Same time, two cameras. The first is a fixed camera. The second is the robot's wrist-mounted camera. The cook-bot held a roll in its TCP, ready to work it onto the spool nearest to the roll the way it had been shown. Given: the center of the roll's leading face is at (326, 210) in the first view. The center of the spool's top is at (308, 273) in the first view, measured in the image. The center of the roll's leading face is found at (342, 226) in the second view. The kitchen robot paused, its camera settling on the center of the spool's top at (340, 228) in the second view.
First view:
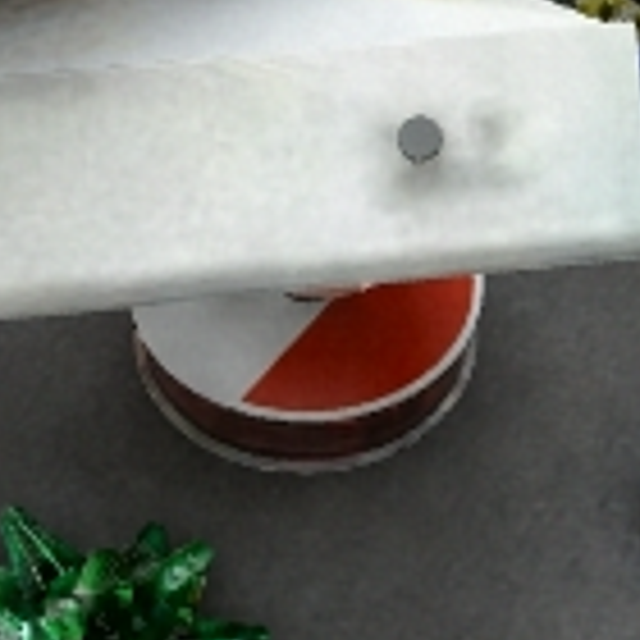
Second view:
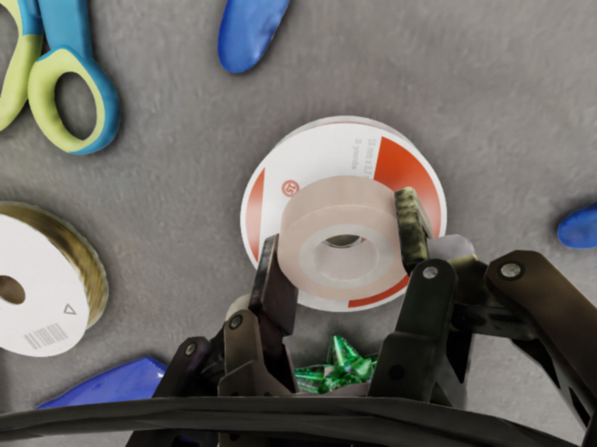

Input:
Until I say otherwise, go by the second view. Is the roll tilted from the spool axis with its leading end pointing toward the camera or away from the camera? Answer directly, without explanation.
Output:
toward
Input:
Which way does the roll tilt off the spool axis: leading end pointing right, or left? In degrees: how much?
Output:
0 degrees
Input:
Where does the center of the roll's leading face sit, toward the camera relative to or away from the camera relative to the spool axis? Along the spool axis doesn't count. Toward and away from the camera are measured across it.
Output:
toward
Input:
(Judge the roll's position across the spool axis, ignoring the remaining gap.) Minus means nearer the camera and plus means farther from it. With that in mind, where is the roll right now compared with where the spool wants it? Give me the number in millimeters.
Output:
-8.8 mm
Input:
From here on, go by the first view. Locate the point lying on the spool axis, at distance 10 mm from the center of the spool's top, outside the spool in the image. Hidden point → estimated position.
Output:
(309, 250)
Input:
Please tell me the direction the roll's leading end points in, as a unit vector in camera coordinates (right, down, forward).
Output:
[-0.06, 0.45, 0.89]
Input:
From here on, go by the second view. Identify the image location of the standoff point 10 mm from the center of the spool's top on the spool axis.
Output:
(341, 236)
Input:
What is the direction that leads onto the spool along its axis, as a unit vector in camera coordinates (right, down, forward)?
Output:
[0.08, -0.39, 0.92]
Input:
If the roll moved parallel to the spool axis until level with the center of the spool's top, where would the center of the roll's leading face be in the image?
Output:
(341, 211)
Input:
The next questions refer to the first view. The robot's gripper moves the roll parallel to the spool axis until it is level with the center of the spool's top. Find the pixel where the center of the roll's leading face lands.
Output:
(323, 252)
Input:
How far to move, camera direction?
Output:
7.9 mm toward the camera.
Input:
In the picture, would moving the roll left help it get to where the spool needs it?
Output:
Yes
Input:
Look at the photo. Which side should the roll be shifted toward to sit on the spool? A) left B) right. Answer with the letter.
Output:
A
